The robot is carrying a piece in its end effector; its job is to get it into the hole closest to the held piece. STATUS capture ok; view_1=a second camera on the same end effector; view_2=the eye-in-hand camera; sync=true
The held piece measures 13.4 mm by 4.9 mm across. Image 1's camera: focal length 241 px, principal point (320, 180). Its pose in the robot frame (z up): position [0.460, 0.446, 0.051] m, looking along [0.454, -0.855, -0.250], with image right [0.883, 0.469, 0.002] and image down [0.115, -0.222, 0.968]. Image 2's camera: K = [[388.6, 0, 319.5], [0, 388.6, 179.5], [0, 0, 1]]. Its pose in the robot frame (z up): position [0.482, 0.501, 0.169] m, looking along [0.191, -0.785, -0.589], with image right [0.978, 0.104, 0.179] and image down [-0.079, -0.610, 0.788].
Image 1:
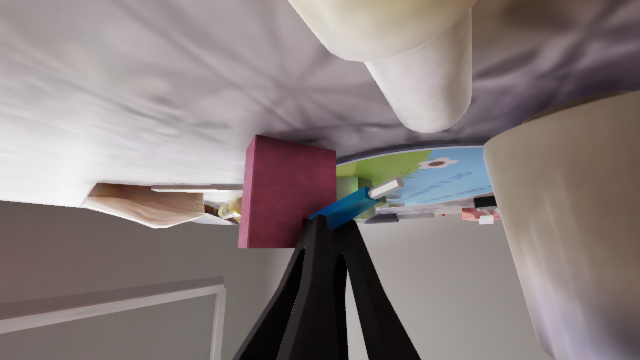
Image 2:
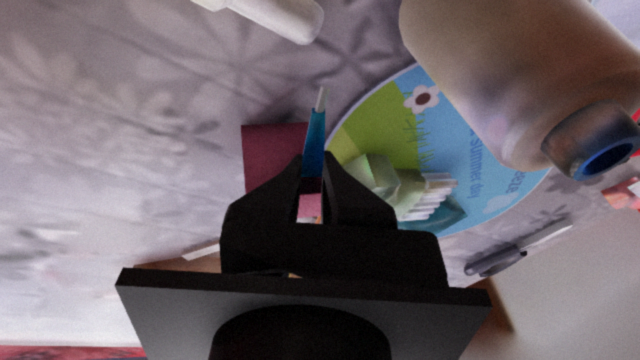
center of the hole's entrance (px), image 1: (315, 221)
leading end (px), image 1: (320, 223)
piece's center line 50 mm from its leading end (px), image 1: (392, 183)
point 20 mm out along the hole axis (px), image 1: (336, 218)
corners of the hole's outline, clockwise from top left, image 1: (302, 215), (327, 216), (327, 228), (302, 227)
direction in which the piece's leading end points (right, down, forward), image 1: [-0.50, 0.42, 0.76]
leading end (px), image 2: (311, 175)
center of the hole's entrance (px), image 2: (306, 175)
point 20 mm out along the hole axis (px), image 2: (309, 150)
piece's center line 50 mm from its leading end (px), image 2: (322, 91)
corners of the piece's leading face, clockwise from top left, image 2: (299, 171), (323, 173), (323, 179), (298, 176)
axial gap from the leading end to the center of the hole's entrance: 1 mm
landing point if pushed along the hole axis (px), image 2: (311, 176)
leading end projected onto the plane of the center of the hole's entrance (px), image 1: (319, 223)
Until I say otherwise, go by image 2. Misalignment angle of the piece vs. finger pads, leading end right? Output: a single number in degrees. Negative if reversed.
-2
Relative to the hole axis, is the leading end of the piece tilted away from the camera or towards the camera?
towards
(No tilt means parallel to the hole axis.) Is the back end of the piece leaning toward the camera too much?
No
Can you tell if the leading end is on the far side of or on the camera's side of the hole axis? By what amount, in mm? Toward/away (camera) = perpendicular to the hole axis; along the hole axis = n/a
0 mm
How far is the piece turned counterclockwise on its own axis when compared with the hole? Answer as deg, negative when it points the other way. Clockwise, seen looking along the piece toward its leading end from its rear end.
-12
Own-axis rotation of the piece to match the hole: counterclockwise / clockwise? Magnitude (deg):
counterclockwise, 12°
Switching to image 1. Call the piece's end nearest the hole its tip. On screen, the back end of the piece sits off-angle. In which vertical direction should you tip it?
Down
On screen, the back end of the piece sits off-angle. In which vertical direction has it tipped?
Up
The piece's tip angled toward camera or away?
toward
